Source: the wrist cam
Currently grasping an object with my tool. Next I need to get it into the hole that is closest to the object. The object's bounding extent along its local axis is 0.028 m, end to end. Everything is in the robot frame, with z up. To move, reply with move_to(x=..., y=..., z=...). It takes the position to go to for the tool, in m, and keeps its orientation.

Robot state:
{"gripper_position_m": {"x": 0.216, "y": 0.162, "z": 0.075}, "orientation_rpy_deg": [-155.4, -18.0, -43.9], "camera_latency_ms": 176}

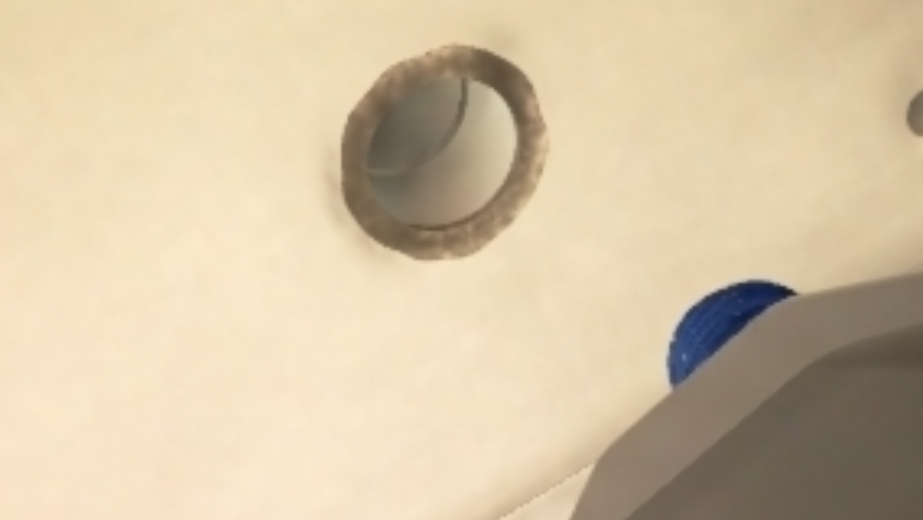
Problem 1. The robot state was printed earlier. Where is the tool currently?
{"x": 0.216, "y": 0.162, "z": 0.075}

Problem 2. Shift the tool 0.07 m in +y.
move_to(x=0.216, y=0.232, z=0.075)
